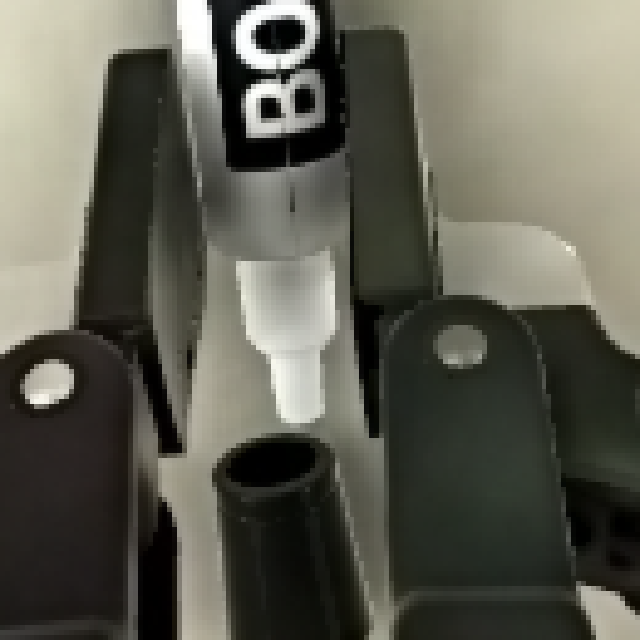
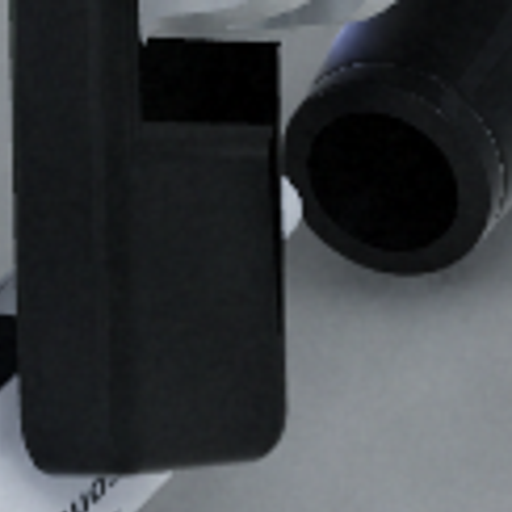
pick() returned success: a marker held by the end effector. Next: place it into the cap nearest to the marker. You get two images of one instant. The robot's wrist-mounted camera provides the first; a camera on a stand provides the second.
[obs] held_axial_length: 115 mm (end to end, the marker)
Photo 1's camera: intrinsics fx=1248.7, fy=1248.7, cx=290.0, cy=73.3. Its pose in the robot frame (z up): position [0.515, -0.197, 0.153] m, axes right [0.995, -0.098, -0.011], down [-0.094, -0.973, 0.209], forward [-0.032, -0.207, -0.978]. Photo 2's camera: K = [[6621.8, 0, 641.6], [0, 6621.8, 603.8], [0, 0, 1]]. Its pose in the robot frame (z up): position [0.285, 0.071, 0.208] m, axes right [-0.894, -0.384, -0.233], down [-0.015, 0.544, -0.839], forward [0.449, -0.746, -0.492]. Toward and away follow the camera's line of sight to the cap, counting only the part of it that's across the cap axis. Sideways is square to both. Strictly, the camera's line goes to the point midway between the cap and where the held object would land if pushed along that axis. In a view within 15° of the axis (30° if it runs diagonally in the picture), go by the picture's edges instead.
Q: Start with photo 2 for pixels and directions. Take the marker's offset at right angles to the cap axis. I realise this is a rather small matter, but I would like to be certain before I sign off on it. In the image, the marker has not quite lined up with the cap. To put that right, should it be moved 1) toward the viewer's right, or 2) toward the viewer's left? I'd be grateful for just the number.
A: 1

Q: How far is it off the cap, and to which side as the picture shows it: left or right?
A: 5.5 mm to the left

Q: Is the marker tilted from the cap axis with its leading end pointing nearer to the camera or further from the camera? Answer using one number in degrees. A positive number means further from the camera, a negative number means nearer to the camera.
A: 1.1

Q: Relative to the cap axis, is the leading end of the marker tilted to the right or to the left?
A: right
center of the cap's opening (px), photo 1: (272, 463)
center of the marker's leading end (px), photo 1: (301, 419)
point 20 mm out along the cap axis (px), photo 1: (246, 310)
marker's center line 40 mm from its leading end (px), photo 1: (266, 98)
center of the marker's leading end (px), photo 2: (272, 195)
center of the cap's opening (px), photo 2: (383, 181)
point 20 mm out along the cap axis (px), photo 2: (273, 334)
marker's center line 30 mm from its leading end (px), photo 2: (64, 397)
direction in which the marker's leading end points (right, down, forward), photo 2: [0.40, -0.48, 0.78]
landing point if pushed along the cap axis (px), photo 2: (310, 145)
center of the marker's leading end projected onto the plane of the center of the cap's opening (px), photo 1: (310, 471)

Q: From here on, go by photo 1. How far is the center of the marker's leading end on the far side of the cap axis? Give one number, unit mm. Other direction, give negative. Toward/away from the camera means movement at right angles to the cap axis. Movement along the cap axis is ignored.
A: -3.5

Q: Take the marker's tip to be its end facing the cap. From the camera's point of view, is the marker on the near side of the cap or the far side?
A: The near side.
